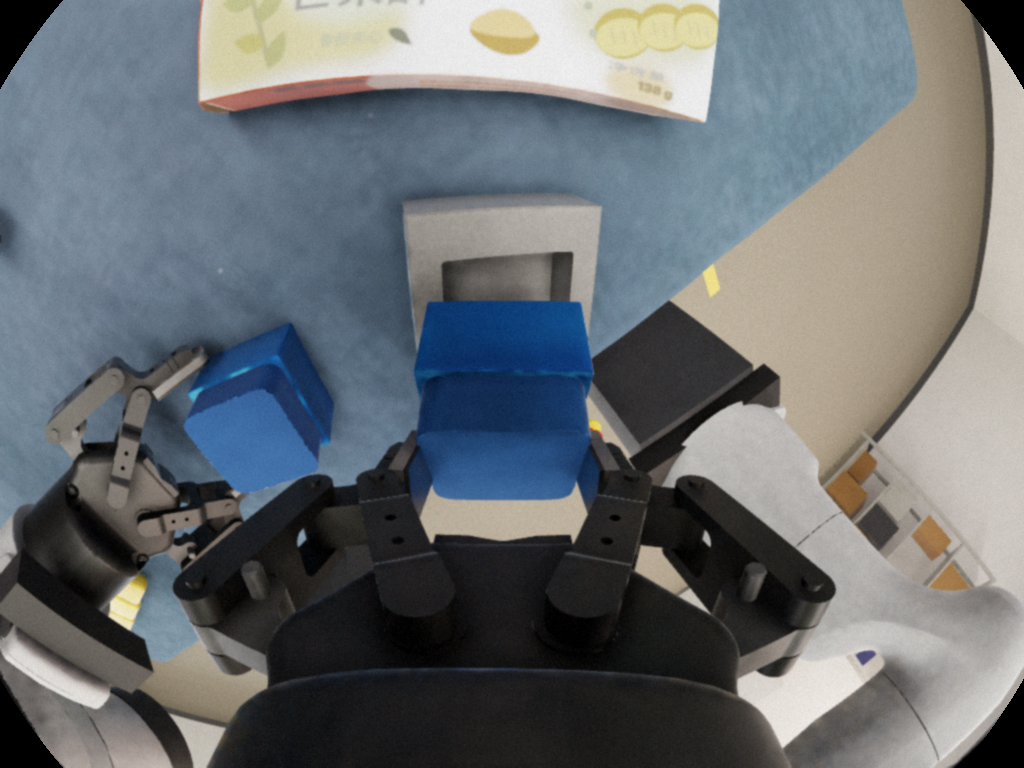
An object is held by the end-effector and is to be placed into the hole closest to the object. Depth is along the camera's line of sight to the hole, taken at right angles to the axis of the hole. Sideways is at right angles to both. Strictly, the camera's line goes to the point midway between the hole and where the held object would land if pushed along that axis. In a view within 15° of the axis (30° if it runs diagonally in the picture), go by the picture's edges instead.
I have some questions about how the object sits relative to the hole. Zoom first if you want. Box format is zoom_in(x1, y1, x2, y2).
zoom_in(310, 190, 640, 520)
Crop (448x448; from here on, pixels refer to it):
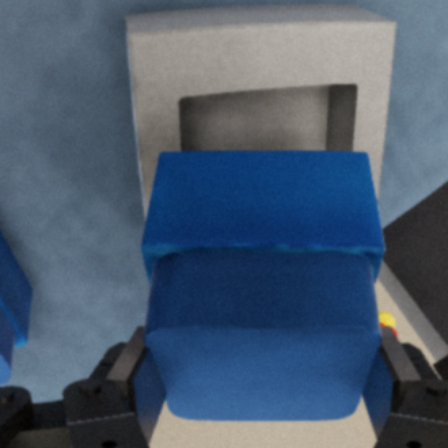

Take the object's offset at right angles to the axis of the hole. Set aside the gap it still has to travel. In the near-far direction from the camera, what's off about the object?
It's too far from the camera.

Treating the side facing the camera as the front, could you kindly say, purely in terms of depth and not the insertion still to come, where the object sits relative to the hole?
Behind it

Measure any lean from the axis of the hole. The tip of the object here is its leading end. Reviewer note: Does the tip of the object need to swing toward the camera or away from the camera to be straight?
The tip needs to swing 9° away from the camera.

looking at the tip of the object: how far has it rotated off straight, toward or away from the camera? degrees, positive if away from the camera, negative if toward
-9°

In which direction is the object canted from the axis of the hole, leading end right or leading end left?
Right

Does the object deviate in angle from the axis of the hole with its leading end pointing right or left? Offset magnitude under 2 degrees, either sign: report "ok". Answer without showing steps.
Right

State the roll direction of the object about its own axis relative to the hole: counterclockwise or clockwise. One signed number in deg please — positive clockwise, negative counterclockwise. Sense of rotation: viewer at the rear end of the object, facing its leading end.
-2

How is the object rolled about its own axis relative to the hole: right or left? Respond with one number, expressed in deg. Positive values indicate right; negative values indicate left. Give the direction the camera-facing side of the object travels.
-2

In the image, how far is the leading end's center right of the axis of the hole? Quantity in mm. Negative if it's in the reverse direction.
-11.2

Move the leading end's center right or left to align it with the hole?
Right

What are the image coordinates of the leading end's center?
[263, 222]

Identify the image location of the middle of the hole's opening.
[270, 172]

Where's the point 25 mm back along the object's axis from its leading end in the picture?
[263, 281]

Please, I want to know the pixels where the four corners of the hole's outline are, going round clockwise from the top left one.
[177, 96], [358, 83], [344, 235], [189, 258]

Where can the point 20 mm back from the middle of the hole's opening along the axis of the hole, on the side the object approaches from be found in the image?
[287, 197]

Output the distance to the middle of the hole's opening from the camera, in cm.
20.4 cm

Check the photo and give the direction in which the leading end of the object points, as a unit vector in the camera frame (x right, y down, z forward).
[-0.01, -0.79, 0.61]

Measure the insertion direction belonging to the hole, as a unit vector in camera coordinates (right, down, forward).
[-0.28, -0.56, 0.78]

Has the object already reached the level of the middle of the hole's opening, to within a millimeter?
No

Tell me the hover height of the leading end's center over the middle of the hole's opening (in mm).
20.8

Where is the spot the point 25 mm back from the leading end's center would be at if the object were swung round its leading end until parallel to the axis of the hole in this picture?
[285, 263]

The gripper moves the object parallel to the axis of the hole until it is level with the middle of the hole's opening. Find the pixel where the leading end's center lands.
[248, 194]

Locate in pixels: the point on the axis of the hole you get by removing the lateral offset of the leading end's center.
[287, 198]

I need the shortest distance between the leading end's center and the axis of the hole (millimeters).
11.6
